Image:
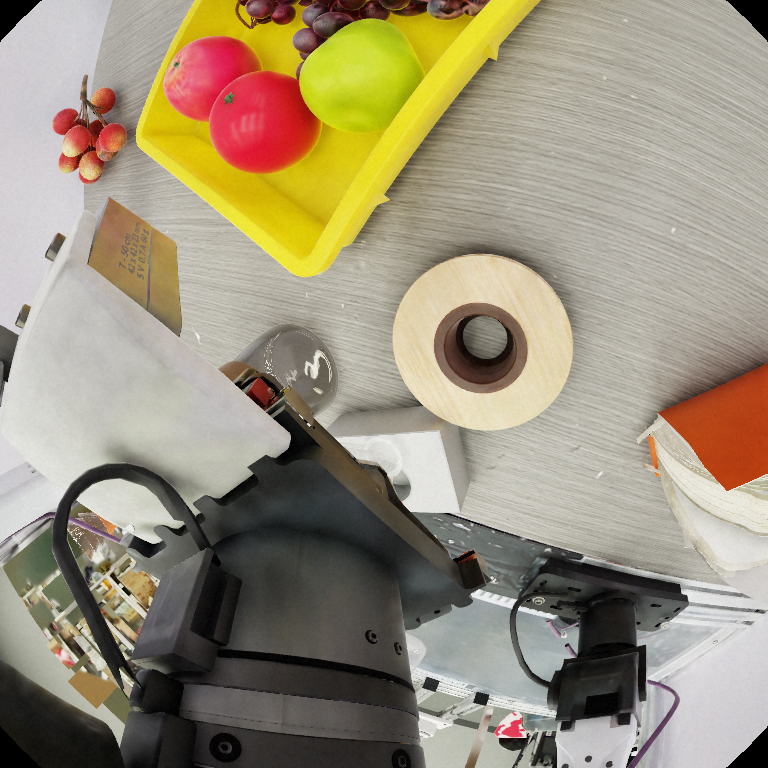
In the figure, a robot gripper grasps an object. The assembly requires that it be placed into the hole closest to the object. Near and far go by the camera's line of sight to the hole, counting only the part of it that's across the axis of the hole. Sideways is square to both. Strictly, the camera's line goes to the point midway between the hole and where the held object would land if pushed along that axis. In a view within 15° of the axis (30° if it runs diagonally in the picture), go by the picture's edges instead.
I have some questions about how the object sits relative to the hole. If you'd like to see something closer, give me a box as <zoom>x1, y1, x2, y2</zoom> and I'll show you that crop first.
<zoom>320, 340, 490, 510</zoom>
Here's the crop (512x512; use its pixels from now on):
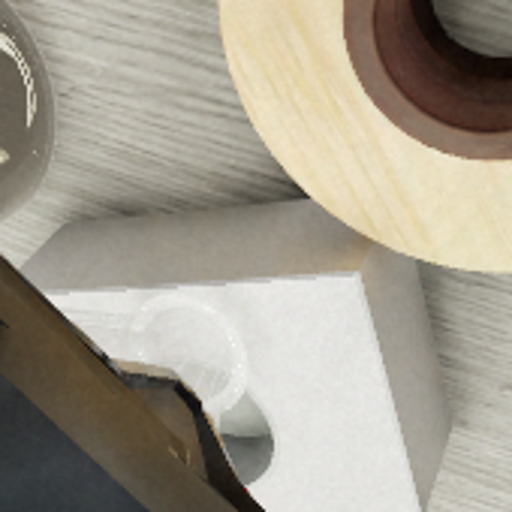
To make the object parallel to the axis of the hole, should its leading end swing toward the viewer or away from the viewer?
toward
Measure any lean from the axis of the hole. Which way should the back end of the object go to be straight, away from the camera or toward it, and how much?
Away from the camera, 4.6 degrees.
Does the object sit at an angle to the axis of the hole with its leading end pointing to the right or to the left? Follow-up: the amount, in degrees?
9.8° right
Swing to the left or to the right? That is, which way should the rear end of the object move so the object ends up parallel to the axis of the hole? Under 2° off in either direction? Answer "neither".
right
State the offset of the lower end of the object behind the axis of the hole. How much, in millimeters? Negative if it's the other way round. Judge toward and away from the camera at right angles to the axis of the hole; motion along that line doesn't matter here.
-30.8
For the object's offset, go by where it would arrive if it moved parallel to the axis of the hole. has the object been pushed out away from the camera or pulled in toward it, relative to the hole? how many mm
pulled in toward the camera, 30.8 mm
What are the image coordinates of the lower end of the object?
(189, 353)
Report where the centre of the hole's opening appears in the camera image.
(194, 428)
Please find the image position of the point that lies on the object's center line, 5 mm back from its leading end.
(179, 361)
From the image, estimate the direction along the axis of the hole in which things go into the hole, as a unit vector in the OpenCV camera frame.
[0.38, -0.41, 0.83]
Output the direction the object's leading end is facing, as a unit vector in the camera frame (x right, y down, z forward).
[0.49, -0.26, 0.83]
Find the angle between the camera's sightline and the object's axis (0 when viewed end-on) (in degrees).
40.3
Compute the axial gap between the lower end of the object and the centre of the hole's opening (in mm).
8.1
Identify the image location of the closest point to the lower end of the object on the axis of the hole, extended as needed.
(183, 447)
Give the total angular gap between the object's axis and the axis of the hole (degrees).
10.8
